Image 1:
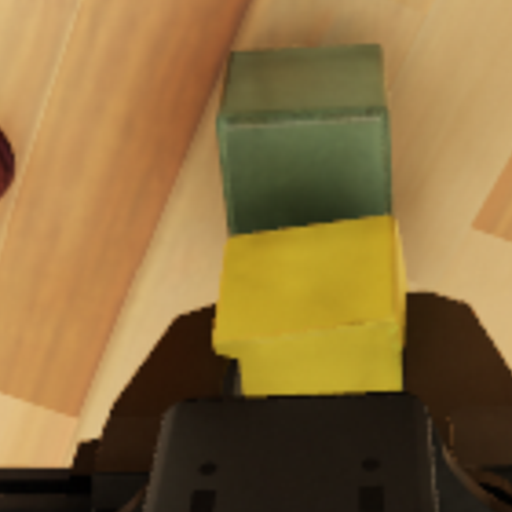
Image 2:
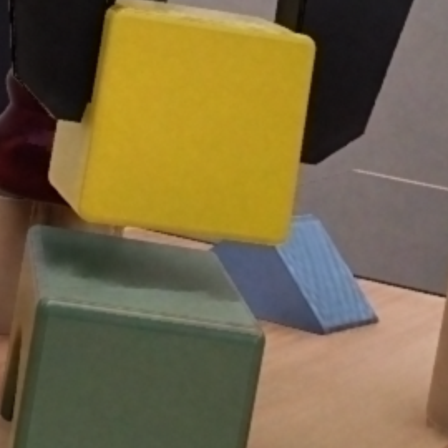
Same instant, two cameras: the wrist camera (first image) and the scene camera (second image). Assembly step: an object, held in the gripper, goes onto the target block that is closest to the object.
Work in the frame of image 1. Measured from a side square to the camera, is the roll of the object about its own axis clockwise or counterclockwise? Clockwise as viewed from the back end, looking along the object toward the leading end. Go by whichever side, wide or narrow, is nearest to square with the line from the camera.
Counterclockwise
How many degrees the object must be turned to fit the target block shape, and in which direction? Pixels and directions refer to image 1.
7° clockwise
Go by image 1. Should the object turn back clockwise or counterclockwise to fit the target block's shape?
clockwise
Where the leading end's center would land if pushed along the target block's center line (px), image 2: (153, 273)
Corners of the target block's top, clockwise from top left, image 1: (213, 119), (390, 111), (398, 388), (246, 394)
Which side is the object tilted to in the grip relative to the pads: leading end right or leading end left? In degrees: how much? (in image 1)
0 deg
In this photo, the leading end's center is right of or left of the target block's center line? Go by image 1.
Right
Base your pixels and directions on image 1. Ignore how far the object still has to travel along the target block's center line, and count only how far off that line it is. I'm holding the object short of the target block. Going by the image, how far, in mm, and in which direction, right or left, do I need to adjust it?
2.2 mm, left
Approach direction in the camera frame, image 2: [-0.17, 0.98, 0.07]
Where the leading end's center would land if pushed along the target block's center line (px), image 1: (324, 263)
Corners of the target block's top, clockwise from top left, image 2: (28, 221), (218, 250), (269, 331), (38, 296)
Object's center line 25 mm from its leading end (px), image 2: (192, 41)
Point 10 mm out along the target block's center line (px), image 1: (311, 297)
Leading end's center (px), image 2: (162, 215)
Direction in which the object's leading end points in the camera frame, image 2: [-0.17, 0.98, 0.08]
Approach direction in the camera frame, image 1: [0.02, -0.51, 0.86]
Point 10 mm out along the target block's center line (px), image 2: (149, 201)
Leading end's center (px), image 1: (324, 291)
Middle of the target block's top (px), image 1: (312, 264)
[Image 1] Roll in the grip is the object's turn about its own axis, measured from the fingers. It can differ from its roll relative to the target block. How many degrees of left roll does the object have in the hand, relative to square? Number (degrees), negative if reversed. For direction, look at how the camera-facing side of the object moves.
7
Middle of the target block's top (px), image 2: (137, 271)
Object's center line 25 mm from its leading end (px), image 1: (322, 386)
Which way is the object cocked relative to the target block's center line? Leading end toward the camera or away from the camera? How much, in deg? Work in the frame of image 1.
Toward, 1 deg
